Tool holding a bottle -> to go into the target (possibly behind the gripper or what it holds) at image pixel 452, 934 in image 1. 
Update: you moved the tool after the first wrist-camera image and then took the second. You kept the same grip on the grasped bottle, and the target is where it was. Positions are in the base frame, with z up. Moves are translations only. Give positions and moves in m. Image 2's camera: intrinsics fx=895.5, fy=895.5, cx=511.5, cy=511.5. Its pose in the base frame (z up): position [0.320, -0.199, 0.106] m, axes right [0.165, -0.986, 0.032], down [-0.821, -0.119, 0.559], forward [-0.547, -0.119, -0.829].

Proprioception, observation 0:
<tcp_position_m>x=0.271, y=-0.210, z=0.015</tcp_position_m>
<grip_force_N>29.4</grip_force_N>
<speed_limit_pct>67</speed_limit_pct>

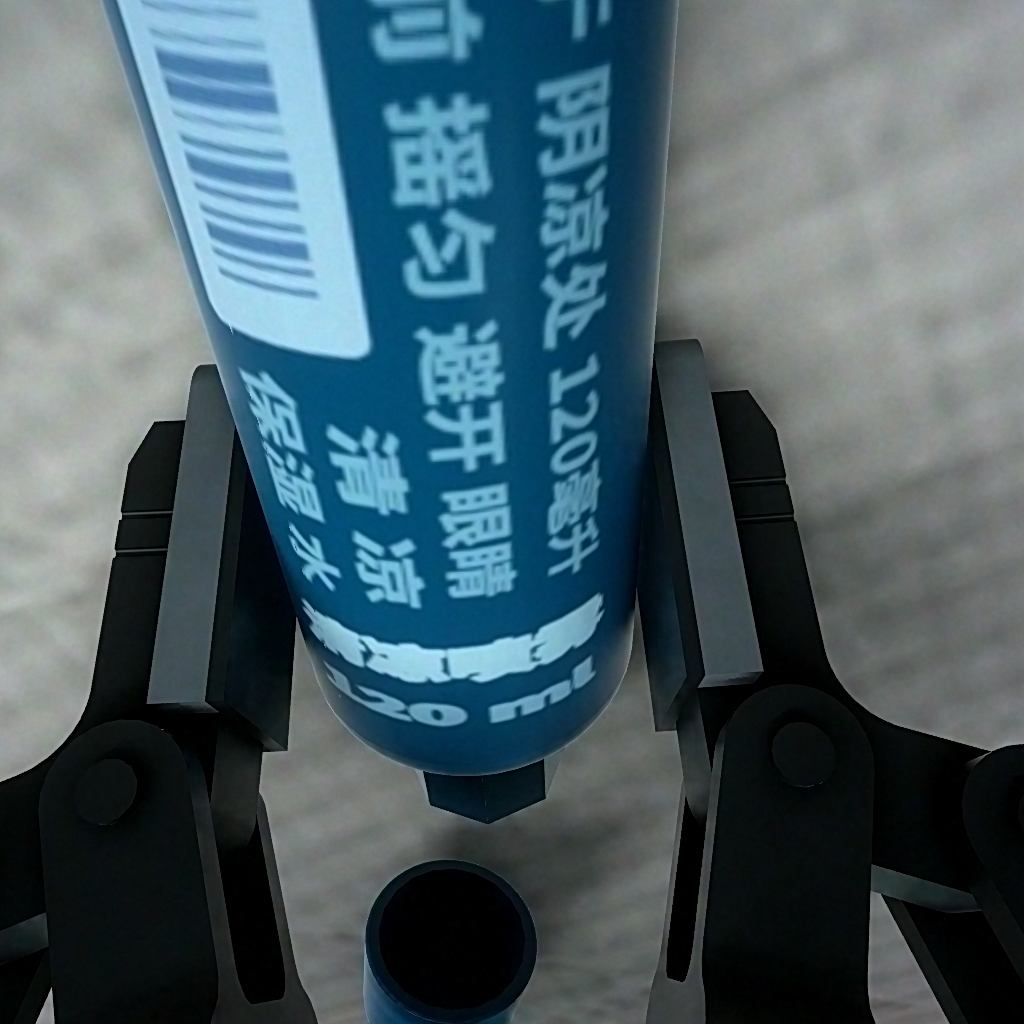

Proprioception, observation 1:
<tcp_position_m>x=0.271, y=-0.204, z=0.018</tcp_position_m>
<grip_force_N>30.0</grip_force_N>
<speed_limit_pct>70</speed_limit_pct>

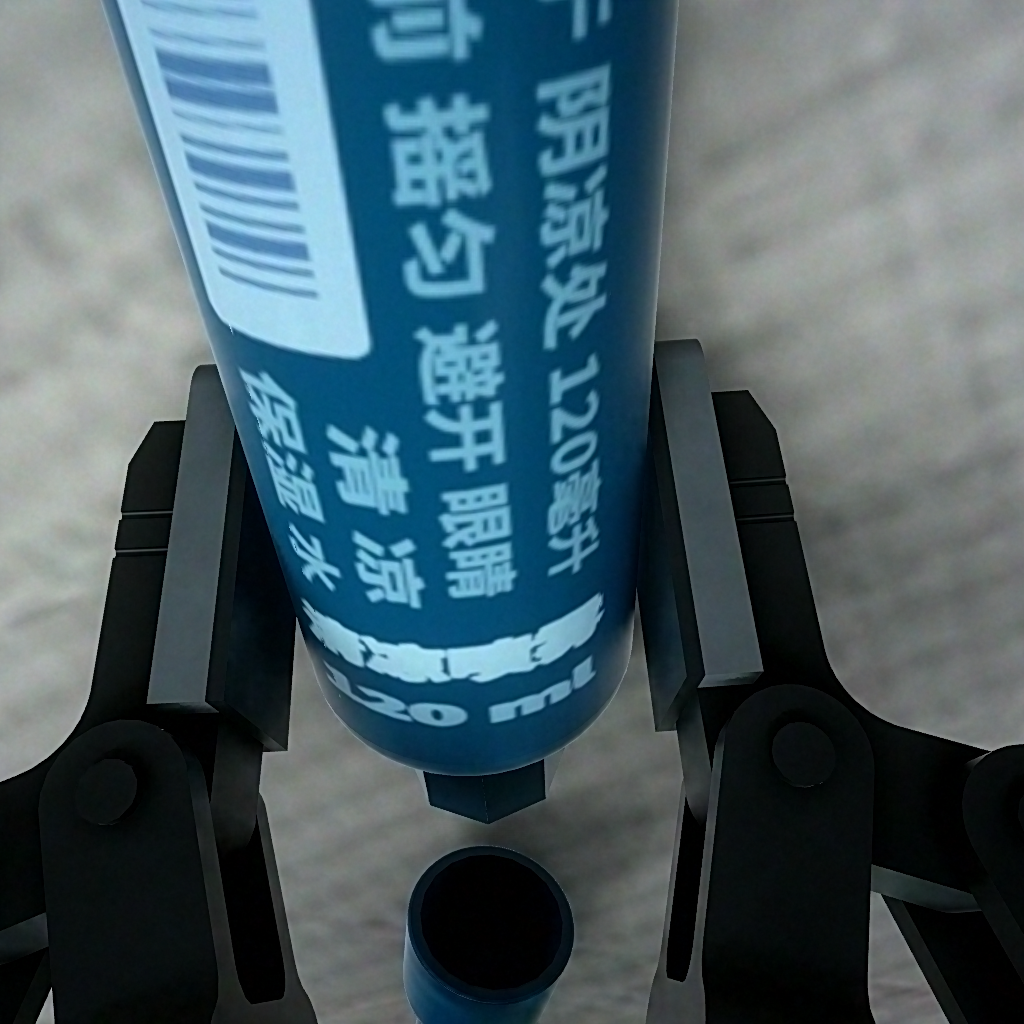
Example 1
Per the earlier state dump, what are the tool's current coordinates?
x=0.271, y=-0.204, z=0.018
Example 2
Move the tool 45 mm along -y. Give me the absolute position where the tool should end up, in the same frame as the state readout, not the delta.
x=0.271, y=-0.249, z=0.018
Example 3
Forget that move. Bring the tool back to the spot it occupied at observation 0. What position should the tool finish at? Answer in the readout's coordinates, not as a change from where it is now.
x=0.271, y=-0.210, z=0.015
